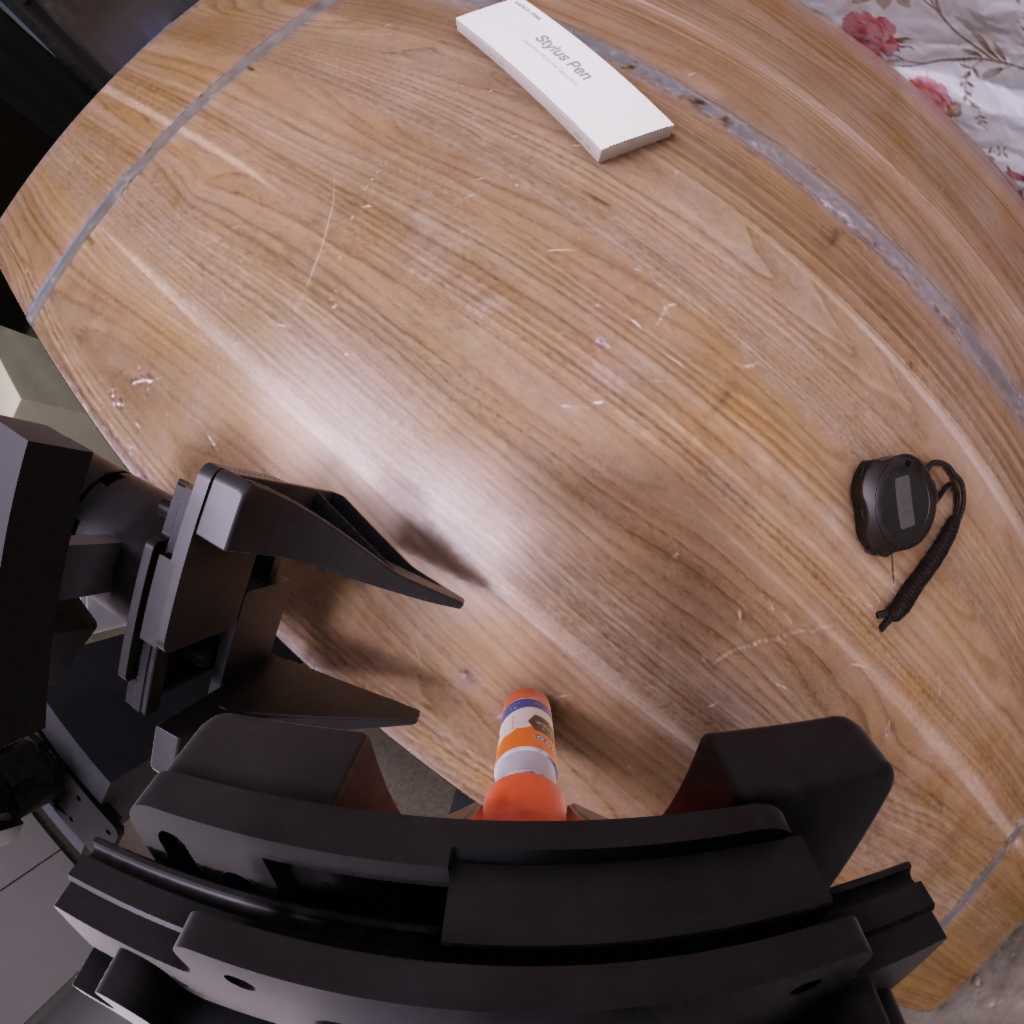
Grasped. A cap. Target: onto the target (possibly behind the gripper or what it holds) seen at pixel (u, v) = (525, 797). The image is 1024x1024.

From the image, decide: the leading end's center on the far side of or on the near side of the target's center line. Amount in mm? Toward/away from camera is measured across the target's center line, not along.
11.0 mm to the near side

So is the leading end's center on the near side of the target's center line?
yes
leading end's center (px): (524,806)
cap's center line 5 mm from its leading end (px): (524,813)
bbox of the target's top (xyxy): [493, 770, 557, 822]
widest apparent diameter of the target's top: 64 px
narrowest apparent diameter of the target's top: 52 px
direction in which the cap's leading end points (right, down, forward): [0.02, 0.03, 1.00]
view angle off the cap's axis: 31°
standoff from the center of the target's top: 24.3 mm
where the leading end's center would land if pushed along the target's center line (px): (524,773)
